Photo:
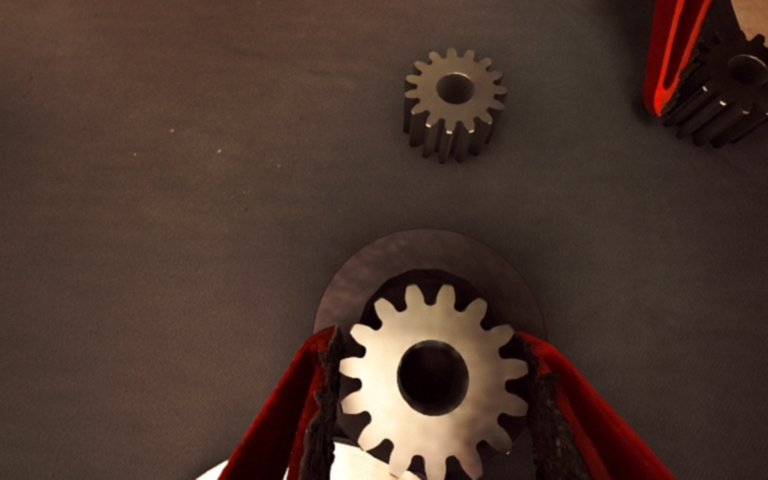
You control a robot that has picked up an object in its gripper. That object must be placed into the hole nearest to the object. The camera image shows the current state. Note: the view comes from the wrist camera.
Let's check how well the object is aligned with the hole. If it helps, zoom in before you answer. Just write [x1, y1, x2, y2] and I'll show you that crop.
[270, 130, 620, 480]
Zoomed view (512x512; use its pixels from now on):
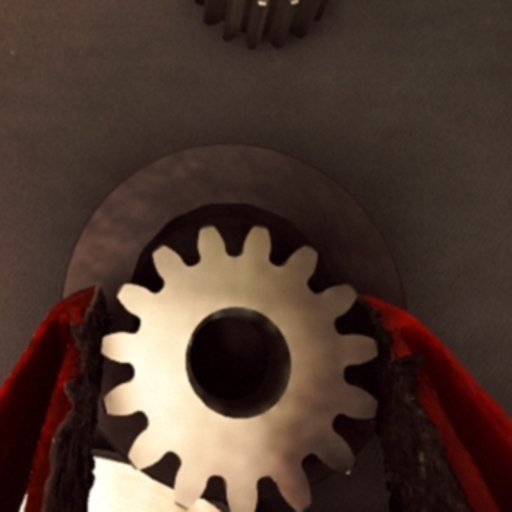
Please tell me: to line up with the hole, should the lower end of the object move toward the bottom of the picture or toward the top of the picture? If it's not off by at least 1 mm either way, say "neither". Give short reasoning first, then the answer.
Leading end at (228,357), hole at (231,305)
Gap along the axis ≈ 3.7 mm
Pushed straight in, it lands at (226,356)
Its miss has a component of 51.6 px toward the bottom of the picture
Scale that way ≈ 5.17 px/mm
Offset = 51.6 / 5.17 = 10.0 mm
Answer: Up
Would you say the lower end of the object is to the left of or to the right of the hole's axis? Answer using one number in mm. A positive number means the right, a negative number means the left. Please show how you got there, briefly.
Leading end at (228,357), hole at (231,305)
Gap along the axis ≈ 3.7 mm
Pushed straight in, it lands at (226,356)
Its miss has a component of 6.8 px to the left
Scale that way ≈ 4.95 px/mm
Offset = 6.8 / 4.95 = 1.4 mm
Answer: -1.4
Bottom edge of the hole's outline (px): (235,421)
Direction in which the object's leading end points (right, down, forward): [0.05, 0.32, 0.95]
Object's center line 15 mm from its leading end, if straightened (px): (234,360)
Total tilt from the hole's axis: 1 degree
